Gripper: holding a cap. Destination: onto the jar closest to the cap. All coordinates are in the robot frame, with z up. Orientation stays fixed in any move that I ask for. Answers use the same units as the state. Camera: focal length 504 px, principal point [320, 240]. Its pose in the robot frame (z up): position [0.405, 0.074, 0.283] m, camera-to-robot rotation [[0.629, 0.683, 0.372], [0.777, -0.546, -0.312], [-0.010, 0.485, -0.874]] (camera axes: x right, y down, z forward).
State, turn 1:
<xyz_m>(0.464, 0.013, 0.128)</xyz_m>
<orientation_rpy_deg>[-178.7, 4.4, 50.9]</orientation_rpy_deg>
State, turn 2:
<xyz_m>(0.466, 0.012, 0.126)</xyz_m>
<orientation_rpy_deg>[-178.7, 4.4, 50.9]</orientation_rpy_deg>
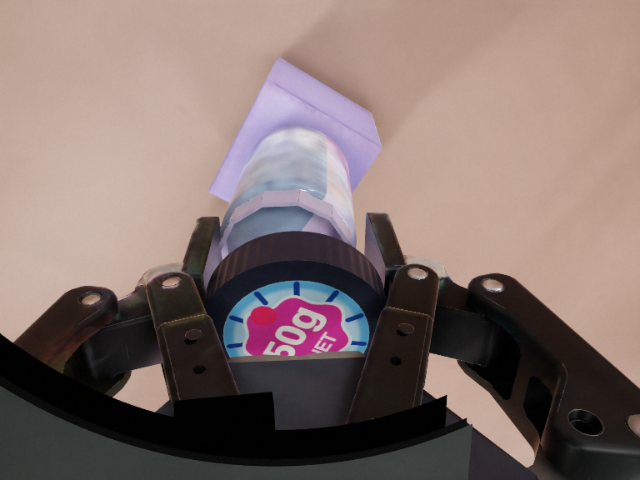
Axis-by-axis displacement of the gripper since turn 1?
(0.002, -0.001, -0.002)
